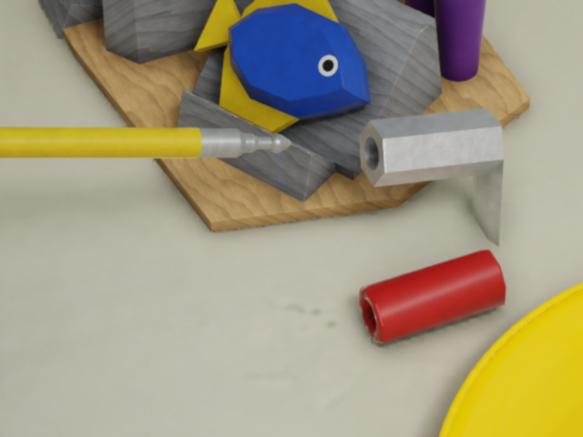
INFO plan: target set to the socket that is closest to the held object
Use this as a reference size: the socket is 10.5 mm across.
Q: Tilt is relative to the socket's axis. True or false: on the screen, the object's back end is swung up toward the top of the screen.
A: True
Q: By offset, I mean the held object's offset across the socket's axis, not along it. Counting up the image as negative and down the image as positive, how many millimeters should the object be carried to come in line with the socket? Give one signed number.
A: +6 mm
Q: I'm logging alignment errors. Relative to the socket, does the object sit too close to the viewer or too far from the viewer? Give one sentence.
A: It sits too far from the viewer.
